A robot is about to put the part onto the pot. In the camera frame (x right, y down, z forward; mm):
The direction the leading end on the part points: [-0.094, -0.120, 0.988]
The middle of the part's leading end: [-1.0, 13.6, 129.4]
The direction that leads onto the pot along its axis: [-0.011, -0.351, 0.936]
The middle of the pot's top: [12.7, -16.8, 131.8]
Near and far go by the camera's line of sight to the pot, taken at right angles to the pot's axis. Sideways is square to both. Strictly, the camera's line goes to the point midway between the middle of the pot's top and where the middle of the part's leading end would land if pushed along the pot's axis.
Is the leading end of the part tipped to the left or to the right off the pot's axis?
Left
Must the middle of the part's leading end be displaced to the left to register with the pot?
No
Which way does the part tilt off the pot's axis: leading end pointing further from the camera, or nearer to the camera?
Further
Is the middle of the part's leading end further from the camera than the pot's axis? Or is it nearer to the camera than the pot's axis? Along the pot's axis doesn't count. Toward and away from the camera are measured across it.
Further
